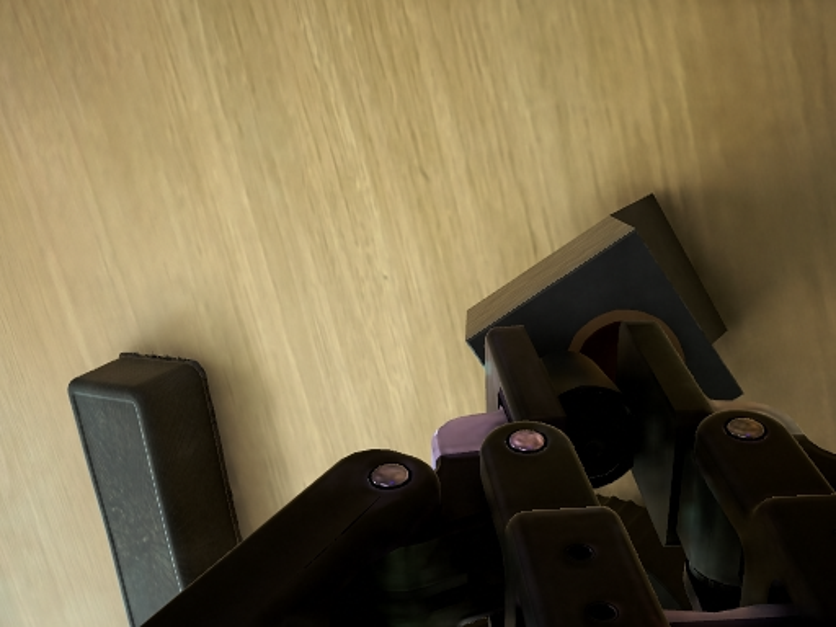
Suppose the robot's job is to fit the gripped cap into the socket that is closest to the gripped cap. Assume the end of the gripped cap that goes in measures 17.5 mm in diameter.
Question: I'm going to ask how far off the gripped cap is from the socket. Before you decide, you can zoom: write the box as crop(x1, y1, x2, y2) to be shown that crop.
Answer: crop(420, 220, 760, 560)
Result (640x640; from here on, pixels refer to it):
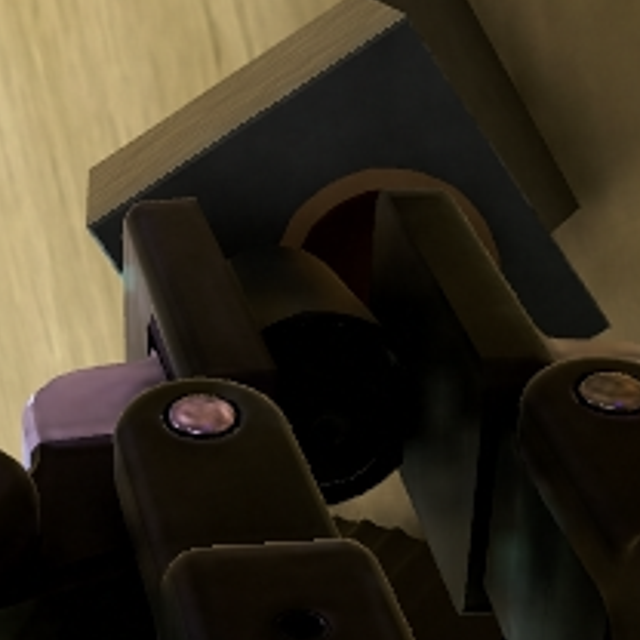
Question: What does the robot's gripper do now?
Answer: Tilt the gripped cap's rear end 5.6° to the left and 6.7° toward the top of the picture, pivoting on its leading end. Move the gripped cap 11.8 mm to the right and 3.4 mm toward the top of the picture. Then push it straight in.
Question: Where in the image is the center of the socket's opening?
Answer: (386, 278)
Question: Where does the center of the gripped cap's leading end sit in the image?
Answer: (269, 318)
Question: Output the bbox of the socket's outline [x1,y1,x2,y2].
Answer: [294, 189, 478, 367]
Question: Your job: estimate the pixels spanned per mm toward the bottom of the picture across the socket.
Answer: 9.8
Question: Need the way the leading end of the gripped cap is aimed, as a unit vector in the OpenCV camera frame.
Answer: [-0.04, -0.28, 0.96]
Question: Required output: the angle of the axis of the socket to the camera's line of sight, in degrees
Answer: 15.5
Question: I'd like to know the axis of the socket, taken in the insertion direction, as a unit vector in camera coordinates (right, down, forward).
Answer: [0.06, -0.17, 0.98]
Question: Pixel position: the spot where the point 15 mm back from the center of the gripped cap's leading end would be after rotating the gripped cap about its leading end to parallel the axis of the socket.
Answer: (284, 359)
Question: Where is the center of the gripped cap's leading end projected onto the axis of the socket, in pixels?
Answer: (391, 286)
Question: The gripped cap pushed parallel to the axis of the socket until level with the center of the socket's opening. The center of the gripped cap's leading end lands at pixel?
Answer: (266, 310)
